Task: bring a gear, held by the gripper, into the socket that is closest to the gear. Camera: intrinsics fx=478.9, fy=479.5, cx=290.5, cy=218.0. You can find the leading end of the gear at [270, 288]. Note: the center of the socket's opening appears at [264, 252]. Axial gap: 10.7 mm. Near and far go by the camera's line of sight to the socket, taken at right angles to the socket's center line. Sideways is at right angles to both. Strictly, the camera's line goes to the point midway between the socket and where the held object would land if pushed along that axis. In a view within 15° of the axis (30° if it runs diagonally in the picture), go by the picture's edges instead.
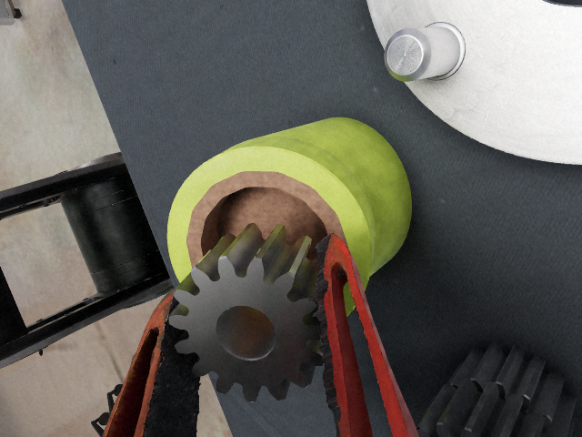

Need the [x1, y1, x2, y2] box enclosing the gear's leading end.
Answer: [203, 222, 339, 348]
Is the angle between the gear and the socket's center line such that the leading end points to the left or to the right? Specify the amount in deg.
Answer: 0°
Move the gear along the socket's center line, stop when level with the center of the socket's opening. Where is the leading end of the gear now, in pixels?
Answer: [278, 273]
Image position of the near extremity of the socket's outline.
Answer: [297, 197]
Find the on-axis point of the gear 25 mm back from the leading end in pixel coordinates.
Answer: [246, 333]
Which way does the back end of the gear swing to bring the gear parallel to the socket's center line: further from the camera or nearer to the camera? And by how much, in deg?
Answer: 0°
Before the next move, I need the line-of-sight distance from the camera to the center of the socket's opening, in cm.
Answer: 15.3 cm
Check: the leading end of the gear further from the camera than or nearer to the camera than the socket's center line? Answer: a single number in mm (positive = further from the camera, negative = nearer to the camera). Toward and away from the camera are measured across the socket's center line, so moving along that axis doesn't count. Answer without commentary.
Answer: 4
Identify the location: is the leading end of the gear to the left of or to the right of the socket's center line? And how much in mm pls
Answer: right, 7 mm
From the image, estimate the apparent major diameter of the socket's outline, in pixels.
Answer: 135 px
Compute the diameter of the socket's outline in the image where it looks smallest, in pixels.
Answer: 121 px
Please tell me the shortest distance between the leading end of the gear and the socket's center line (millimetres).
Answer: 8 mm
